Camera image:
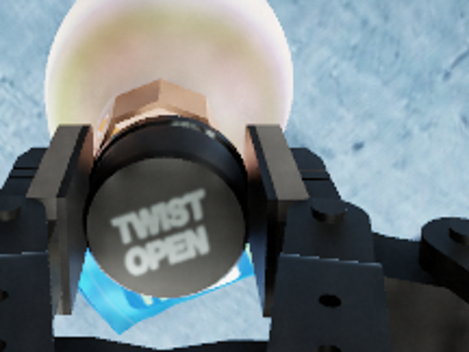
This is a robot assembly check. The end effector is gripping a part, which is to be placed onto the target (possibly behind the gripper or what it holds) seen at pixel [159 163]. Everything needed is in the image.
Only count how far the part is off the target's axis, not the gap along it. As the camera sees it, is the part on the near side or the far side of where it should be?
the far side
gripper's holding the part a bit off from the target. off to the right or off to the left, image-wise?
to the right
